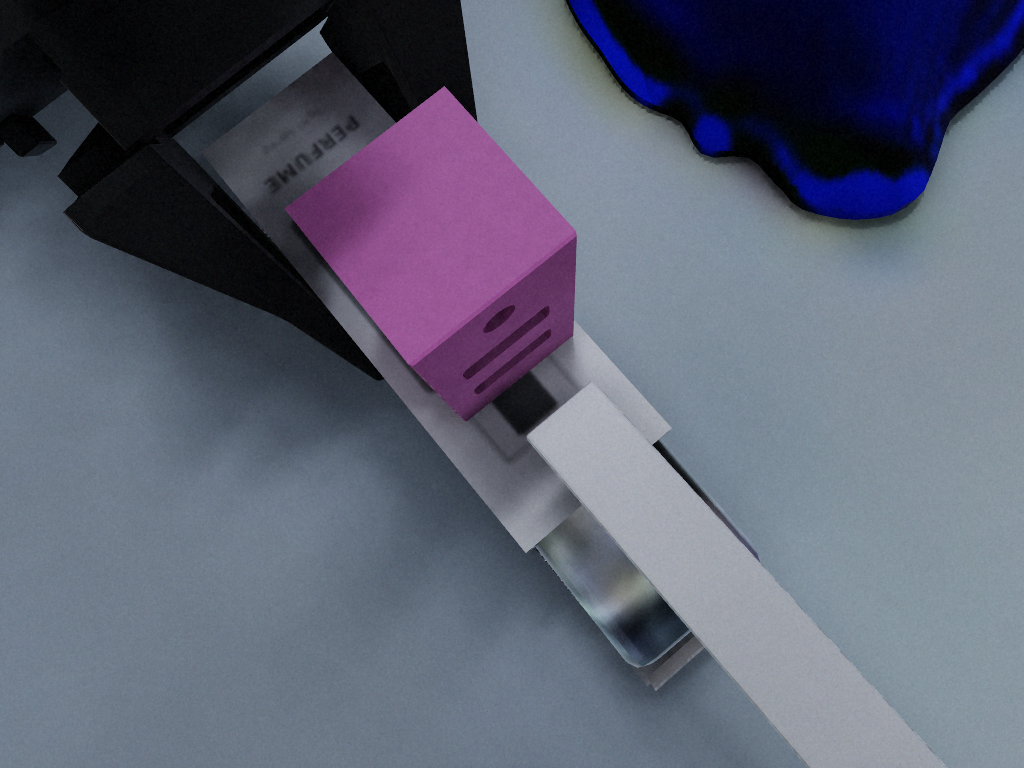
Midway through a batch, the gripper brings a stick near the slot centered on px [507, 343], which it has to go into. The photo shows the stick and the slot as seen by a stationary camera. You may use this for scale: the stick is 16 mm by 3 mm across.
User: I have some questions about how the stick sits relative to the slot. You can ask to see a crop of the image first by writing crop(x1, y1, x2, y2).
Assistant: crop(430, 230, 870, 670)
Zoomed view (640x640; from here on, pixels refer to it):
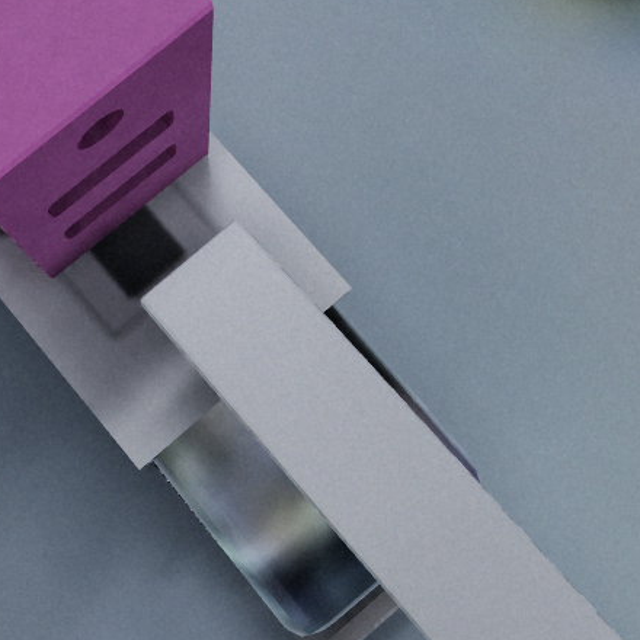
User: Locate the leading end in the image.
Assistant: (188, 260)
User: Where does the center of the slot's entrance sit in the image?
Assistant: (112, 164)
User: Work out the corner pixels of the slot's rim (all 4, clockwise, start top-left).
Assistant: (46, 209), (173, 107), (174, 123), (53, 219)
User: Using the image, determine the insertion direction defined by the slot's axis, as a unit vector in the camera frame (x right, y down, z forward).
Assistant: [-0.63, -0.75, 0.20]
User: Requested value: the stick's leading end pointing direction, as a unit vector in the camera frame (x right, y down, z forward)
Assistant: [-0.63, -0.73, 0.26]
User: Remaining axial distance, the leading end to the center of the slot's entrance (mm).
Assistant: 14.2 mm
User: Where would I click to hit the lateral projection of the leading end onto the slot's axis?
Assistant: (186, 253)
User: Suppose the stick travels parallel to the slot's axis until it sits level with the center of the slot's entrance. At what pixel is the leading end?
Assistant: (116, 175)
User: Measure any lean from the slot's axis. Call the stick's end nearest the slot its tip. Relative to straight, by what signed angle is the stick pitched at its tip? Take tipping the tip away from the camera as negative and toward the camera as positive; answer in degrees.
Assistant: -4°
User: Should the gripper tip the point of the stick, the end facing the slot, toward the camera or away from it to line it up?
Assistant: Toward the camera
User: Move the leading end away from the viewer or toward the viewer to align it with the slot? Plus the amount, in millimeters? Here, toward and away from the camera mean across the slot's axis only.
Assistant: 5.6 mm toward
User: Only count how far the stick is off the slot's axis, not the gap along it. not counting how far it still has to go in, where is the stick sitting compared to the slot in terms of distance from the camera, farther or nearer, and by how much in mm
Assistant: farther, 5.6 mm
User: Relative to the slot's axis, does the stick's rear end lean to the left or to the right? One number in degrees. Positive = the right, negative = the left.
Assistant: 1
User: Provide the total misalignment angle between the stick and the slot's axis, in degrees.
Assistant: 4
